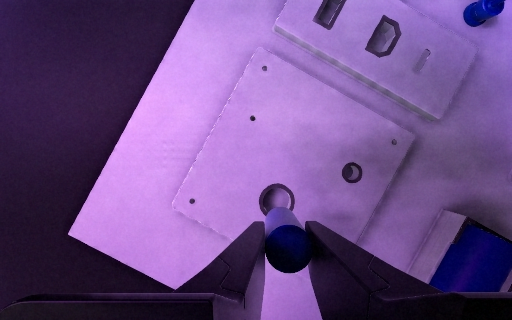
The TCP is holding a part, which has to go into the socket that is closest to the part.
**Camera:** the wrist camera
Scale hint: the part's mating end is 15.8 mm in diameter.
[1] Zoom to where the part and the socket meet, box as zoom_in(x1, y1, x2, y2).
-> zoom_in(230, 150, 370, 290)
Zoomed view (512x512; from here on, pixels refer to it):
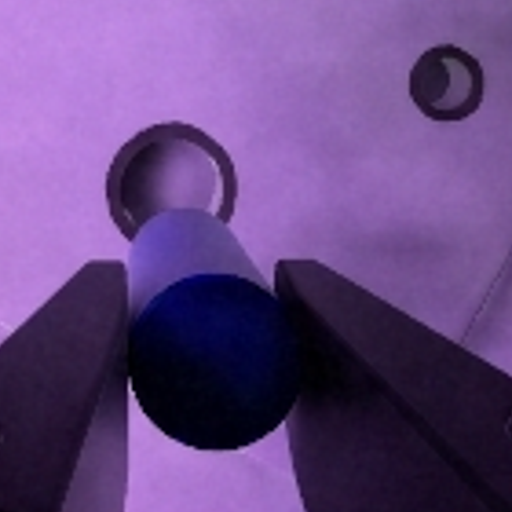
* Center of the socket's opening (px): (171,190)
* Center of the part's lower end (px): (185,264)
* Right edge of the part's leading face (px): (243,264)
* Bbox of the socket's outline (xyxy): [120, 138, 223, 241]
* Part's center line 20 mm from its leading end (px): (194,293)
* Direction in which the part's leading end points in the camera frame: [0.04, 0.05, 1.00]
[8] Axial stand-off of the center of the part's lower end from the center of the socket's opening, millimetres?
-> Unclear when looking along the axis: about 25 to 43 mm. A side view would help.
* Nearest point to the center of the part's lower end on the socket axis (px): (194,228)
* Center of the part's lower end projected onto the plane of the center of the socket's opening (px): (163,220)
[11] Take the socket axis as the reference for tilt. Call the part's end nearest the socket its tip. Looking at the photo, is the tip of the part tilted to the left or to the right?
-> To the right.
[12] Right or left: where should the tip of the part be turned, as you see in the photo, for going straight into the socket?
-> left
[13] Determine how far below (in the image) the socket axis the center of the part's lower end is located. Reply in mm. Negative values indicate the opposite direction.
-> 5.0
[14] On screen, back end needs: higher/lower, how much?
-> Lower, 5°
